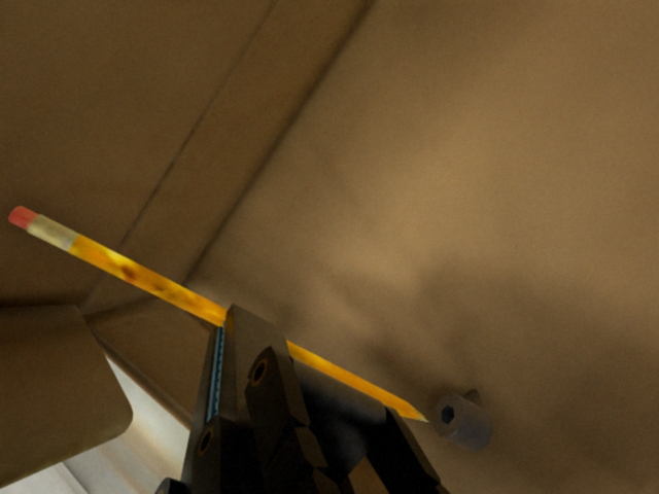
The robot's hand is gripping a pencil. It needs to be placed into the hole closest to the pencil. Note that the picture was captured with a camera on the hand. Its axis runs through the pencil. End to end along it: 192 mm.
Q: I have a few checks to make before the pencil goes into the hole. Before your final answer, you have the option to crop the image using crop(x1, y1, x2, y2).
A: crop(370, 374, 490, 494)
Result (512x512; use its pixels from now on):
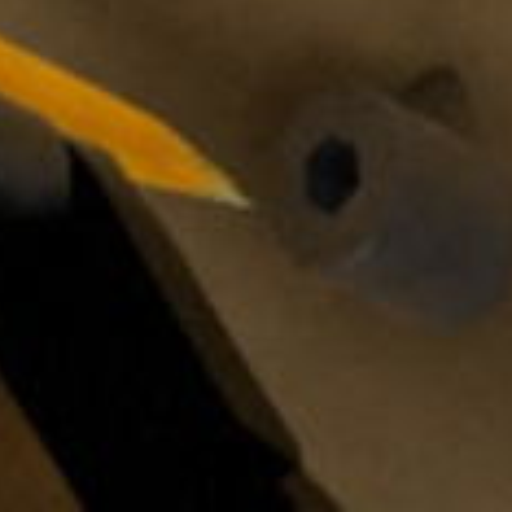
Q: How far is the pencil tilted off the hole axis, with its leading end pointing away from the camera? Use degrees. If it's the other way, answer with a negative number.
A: 7
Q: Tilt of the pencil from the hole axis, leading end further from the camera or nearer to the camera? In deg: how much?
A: 7° further
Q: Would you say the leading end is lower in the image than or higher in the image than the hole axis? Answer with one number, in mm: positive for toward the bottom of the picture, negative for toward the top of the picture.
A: 7.2
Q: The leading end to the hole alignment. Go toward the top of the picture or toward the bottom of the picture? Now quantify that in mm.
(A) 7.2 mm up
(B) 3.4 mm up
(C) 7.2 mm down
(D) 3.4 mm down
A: A
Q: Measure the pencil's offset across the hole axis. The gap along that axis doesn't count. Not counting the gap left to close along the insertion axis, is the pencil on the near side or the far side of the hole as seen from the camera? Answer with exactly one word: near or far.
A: near
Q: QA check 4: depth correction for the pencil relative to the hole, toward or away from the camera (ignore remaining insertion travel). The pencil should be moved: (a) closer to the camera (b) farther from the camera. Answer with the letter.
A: b
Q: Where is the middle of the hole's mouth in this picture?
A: [330, 173]
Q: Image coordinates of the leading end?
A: [254, 204]
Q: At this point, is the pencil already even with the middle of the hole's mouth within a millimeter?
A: no
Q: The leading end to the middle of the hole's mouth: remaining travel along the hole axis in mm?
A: 9.8 mm
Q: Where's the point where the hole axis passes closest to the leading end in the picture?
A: [269, 141]
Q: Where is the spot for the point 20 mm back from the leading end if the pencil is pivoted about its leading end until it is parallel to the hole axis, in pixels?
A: [120, 137]
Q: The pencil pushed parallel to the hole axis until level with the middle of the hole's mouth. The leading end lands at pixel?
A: [317, 236]
